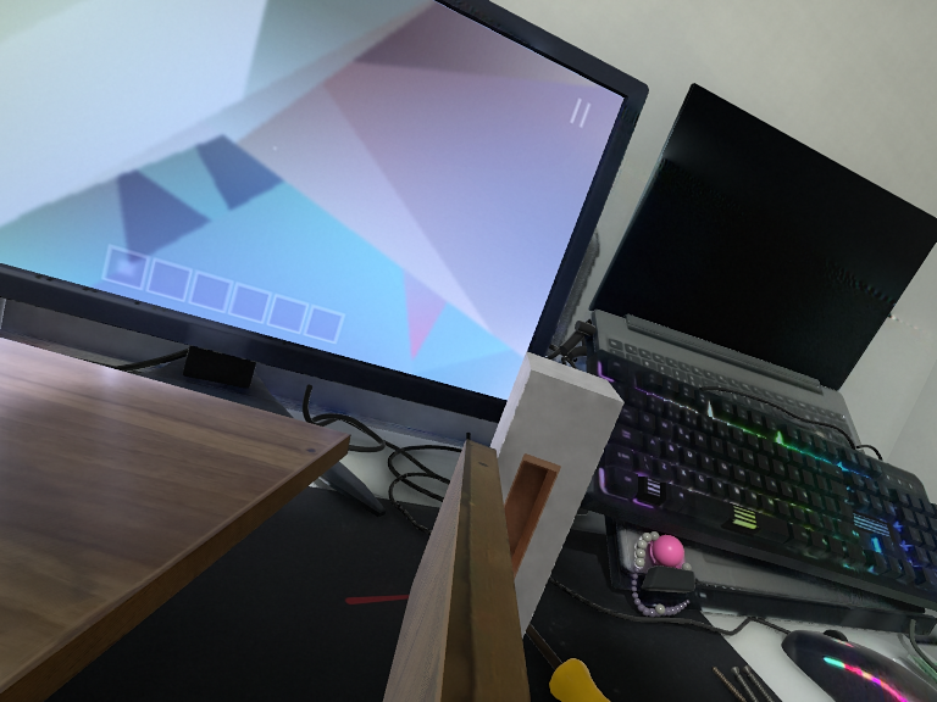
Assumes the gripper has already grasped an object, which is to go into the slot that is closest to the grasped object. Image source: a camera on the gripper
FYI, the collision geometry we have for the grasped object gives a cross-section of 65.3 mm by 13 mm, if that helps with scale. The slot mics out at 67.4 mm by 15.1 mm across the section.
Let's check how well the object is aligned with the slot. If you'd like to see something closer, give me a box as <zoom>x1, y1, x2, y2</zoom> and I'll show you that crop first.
<zoom>200, 200, 690, 690</zoom>
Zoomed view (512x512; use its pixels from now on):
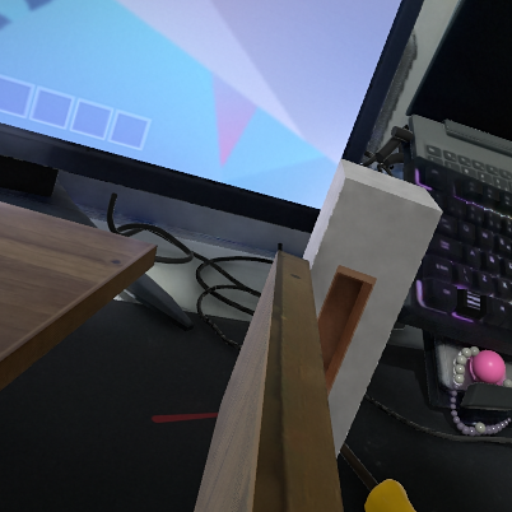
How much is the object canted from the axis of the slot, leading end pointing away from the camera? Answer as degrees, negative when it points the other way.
8.3
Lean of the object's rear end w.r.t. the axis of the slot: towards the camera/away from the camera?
towards
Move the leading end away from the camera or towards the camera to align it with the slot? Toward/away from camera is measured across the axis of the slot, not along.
away
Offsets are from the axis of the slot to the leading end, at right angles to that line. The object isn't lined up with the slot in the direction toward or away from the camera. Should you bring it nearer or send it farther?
Farther
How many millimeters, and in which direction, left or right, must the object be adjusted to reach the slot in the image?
25 mm, right
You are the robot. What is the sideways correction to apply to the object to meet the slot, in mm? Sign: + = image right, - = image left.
+25 mm
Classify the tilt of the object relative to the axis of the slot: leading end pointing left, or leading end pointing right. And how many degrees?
left, 1.5°
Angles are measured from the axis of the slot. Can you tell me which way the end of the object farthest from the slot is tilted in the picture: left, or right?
Right
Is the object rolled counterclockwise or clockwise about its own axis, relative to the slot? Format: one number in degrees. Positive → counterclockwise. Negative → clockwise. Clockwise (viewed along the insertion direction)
-0.4
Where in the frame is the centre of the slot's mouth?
(326, 350)
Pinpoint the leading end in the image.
(264, 333)
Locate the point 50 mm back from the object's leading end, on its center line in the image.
(257, 391)
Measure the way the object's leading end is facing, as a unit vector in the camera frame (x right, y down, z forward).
[0.02, -0.06, 1.00]
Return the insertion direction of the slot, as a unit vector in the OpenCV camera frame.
[0.05, -0.20, 0.98]
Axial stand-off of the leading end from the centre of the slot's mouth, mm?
13 mm
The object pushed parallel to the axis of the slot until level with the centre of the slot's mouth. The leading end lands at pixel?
(267, 317)
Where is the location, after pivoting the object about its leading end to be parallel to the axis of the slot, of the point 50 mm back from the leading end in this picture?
(252, 413)
